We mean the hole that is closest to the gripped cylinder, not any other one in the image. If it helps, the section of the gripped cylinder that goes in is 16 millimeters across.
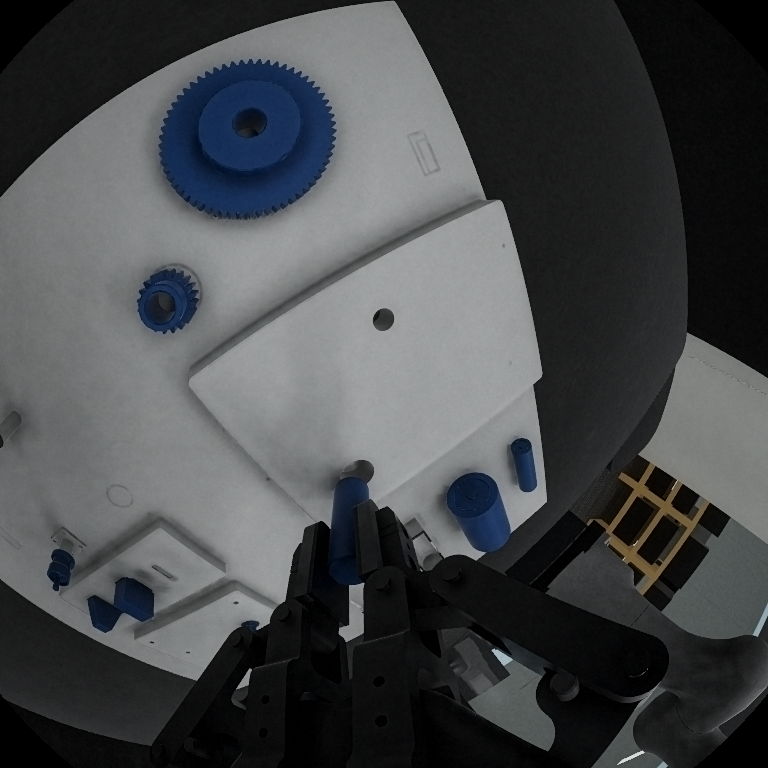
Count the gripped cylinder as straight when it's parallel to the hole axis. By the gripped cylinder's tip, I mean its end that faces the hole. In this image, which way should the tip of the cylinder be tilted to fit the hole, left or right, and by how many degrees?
Left, 16 degrees
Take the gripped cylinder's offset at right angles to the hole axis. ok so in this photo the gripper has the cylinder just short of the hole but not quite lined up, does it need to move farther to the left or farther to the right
farther to the right
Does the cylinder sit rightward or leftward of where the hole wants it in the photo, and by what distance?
Leftward, 6 mm
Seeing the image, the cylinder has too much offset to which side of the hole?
The left
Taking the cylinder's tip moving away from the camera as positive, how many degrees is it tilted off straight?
14°
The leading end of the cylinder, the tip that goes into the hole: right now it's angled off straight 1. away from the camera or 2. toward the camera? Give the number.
1
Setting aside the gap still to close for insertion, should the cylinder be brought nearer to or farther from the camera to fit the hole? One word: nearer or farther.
nearer
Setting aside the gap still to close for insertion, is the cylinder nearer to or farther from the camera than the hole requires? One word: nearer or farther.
farther
